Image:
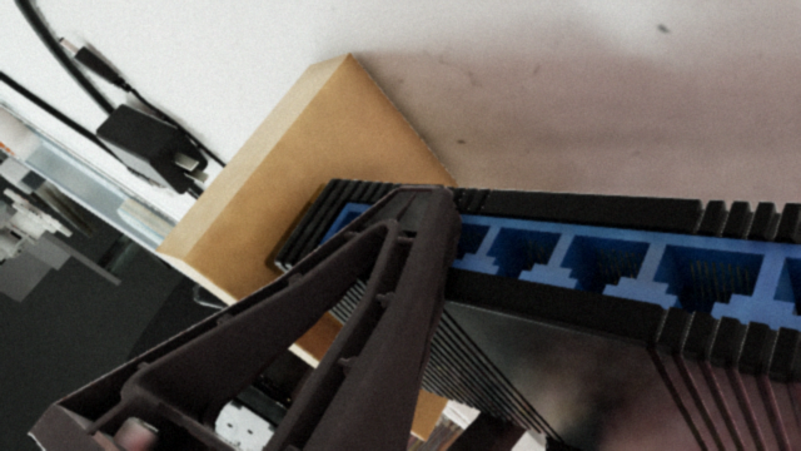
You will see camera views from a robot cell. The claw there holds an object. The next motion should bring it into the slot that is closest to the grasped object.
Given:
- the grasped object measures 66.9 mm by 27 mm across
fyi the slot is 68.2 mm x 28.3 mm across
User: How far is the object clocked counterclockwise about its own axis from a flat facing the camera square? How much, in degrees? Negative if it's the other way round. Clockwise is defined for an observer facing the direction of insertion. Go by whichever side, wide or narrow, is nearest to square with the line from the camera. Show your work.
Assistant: Across its leading end, its midline runs from x=349, y=332 to x=398, y=252
Square to the camera, that would run from x=362, y=338 to x=386, y=244
So it's rolled about 23° clockwise
Final answer: -23

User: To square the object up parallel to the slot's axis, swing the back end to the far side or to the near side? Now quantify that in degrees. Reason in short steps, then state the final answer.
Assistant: If it were straight, the object would be seen about 37° from end-on
It's seen about 43° from end-on
Its back end leans 43 - 37 = 6° to the far side, so its leading end points to the near side
Final answer: 6° to the near side

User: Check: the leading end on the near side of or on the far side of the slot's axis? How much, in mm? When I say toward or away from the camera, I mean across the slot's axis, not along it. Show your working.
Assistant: Leading end at x=374, y=291, slot at x=371, y=291
Gap along the axis ≈ 9.2 mm
Pushed straight in, it lands at x=356, y=286
Its miss has a component of 15.8 px to the near side
Scale that way ≈ 2.73 px/mm
Offset = 15.8 / 2.73 = 5.8 mm
Final answer: 5.8 mm to the near side
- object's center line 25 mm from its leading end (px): x=441, y=308
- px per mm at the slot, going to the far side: 2.7
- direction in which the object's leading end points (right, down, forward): [-0.69, -0.08, 0.71]
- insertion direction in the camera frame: [-0.62, -0.06, 0.78]
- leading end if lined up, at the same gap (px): x=390, y=296
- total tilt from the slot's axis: 6°
